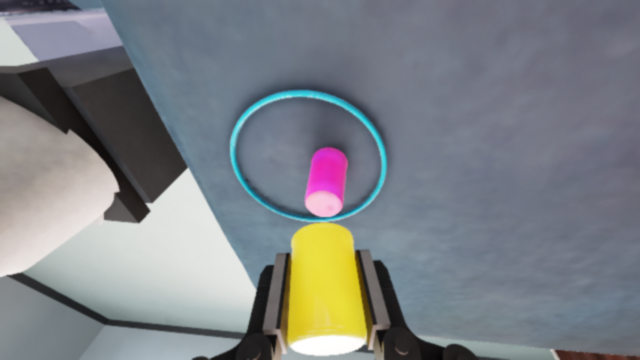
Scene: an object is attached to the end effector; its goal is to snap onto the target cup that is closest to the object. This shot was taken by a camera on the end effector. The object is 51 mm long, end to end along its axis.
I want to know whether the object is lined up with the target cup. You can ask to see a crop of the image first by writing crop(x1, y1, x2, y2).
crop(180, 100, 440, 360)
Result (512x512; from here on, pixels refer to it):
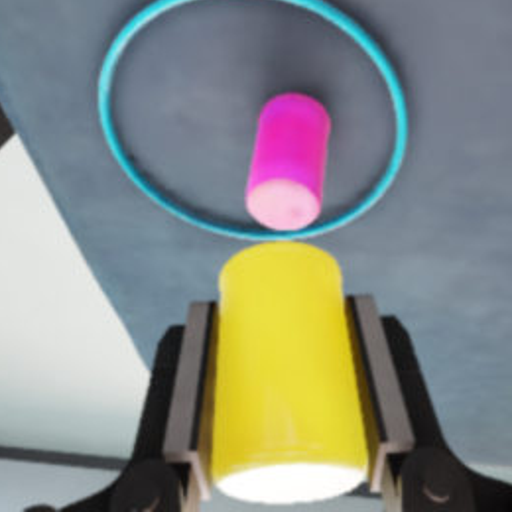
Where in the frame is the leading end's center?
[280, 280]
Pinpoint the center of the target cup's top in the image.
[282, 207]
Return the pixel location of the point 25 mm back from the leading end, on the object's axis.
[284, 361]
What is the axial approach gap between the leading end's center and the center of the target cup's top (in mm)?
33.1 mm
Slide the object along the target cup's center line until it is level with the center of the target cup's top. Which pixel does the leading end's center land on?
[289, 203]
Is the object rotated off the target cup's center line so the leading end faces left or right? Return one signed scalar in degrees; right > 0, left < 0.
-9
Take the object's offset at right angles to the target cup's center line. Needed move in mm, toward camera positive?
-2.5 mm
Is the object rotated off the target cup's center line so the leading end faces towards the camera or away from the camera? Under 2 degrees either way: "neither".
neither
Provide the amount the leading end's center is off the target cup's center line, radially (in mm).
3.5 mm
